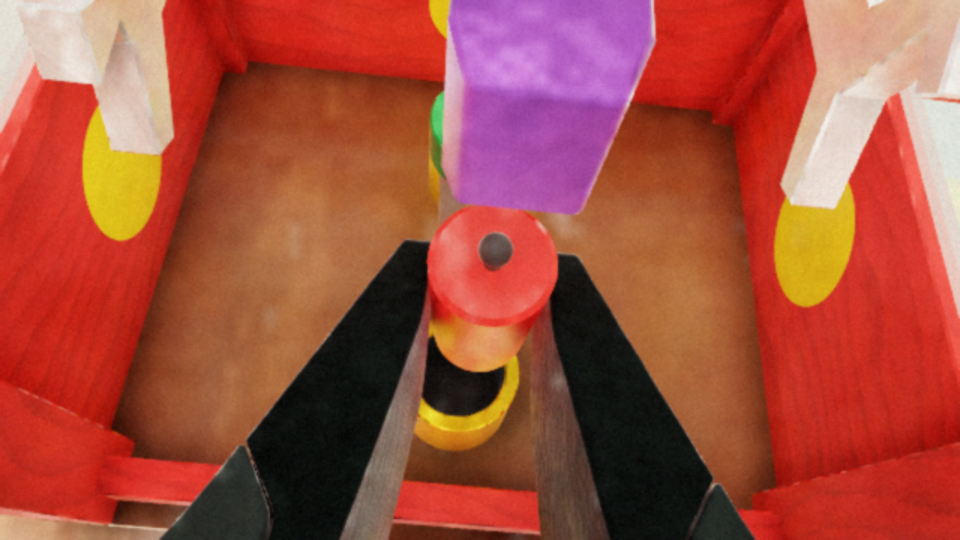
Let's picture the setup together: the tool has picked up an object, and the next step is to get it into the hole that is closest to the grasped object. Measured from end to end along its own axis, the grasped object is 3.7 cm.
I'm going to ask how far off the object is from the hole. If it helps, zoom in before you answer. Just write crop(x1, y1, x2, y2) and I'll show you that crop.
crop(300, 110, 720, 530)
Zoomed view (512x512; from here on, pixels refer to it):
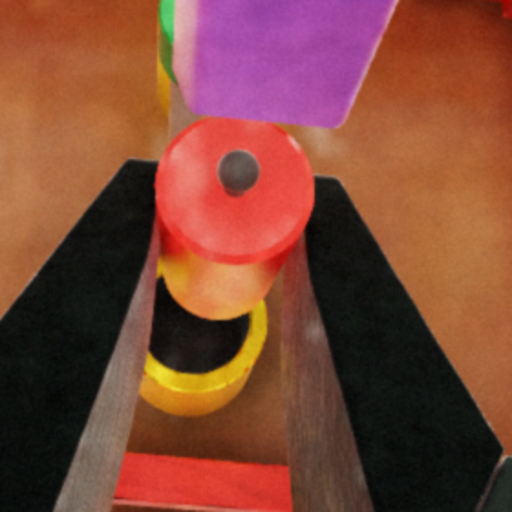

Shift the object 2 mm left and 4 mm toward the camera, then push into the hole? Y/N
No. Swing the object's top 8° away from the camera, pivoting on its leading end. Then make that move, and slide it straight in.

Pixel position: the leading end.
x=218, y=264

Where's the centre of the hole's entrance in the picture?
x=194, y=317

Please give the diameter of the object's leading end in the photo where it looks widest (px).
112 px

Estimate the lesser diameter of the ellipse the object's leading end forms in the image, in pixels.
108 px

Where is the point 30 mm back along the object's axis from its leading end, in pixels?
x=234, y=191

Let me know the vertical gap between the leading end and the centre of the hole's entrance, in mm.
11 mm

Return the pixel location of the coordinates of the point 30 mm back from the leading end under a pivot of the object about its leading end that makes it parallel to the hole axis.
x=242, y=150

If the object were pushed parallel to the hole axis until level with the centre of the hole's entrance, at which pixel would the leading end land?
x=212, y=291
